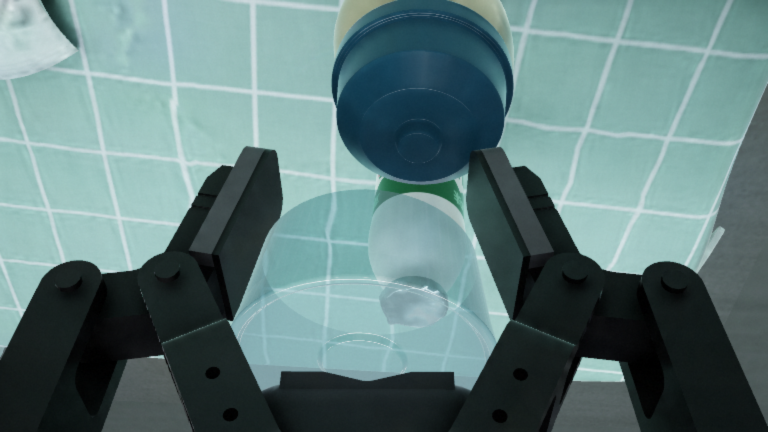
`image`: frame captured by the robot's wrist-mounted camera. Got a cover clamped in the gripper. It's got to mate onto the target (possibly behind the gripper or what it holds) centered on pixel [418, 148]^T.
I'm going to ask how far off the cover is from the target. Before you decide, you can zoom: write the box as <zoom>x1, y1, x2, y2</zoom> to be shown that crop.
<zoom>250, 50, 620, 420</zoom>
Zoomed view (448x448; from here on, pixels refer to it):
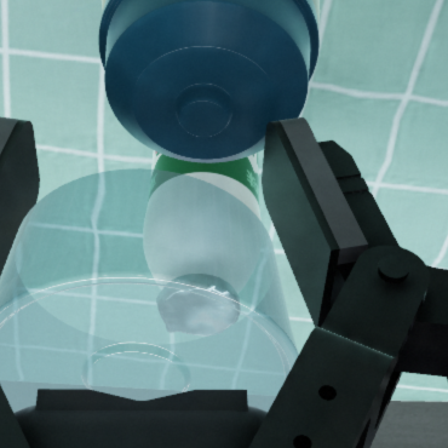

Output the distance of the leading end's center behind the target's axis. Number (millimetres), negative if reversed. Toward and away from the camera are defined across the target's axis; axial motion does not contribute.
7.8

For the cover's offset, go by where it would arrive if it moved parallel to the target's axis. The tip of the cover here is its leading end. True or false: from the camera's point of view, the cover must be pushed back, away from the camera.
False

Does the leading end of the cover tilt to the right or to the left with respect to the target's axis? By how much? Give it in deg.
Left, 1 degree

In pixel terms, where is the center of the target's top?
[204, 119]

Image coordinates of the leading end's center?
[144, 264]

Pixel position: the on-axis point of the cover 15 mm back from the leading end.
[139, 330]

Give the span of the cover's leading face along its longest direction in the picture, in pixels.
262 px

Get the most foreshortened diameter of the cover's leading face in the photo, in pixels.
177 px

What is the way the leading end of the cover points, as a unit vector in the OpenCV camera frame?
[0.04, -0.70, 0.72]

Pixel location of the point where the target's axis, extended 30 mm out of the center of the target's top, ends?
[198, 226]

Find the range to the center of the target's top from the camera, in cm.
19.1 cm

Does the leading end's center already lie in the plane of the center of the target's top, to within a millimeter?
No

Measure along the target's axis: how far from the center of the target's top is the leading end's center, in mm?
33.2 mm

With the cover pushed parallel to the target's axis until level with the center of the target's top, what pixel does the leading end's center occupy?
[156, 145]

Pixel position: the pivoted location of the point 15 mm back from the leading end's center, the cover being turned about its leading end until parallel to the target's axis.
[137, 330]
